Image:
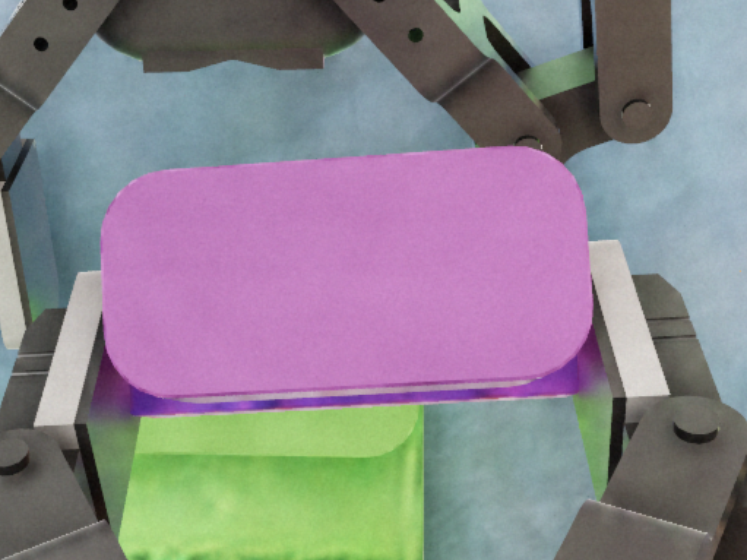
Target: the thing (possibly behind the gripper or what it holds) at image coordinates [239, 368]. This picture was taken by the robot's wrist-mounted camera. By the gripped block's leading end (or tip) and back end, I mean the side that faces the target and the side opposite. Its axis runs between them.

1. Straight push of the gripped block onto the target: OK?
No. Twist the gripped block 4 deg clockwise, as seen from its back end. Move the gripped block 18.9 mm to the left and 9.0 mm toward the bottom of the picture. Then push it straight on.
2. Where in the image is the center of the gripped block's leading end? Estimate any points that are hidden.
(350, 305)
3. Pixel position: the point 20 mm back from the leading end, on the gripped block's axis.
(345, 292)
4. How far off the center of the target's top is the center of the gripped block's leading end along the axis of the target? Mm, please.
Can't tell exactly from nearly end-on: about 0 to 22 mm. A side view would settle it.
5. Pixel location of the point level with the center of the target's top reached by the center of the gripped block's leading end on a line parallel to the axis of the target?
(351, 314)
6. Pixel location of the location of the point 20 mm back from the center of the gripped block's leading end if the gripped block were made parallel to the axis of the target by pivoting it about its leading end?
(347, 292)
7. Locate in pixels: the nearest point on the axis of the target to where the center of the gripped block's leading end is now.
(229, 363)
